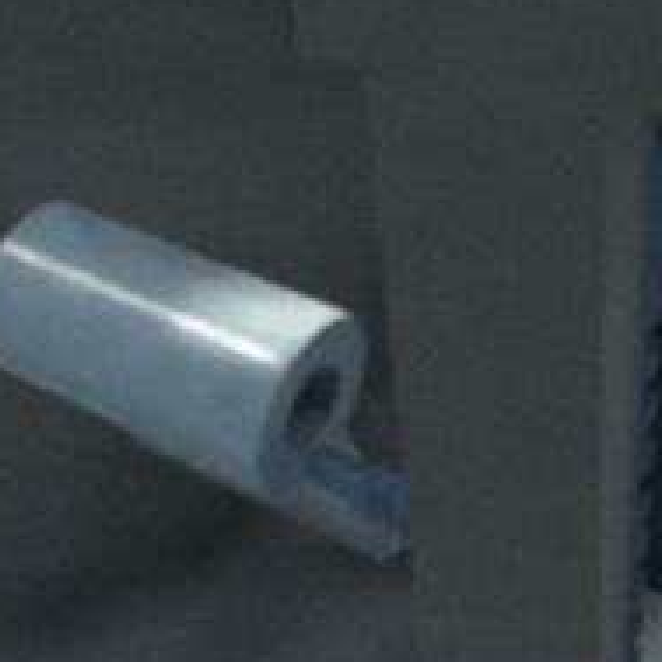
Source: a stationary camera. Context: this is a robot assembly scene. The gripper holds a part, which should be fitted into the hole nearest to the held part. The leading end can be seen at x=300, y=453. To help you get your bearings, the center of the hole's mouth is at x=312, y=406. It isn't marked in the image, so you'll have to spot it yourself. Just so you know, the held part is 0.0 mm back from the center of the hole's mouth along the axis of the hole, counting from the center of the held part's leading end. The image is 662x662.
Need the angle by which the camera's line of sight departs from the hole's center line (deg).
67
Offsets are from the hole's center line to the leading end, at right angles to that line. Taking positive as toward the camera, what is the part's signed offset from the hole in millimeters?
-2 mm
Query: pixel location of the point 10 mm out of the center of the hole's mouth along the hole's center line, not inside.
x=430, y=457
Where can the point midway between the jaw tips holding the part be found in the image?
x=575, y=619
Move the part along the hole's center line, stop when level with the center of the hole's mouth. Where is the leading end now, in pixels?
x=300, y=453
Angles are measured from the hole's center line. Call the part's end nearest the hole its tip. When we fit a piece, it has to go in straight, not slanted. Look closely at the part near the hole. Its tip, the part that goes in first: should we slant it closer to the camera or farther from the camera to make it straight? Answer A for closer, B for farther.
B
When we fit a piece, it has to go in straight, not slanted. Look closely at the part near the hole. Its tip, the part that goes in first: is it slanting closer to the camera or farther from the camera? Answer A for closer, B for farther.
A
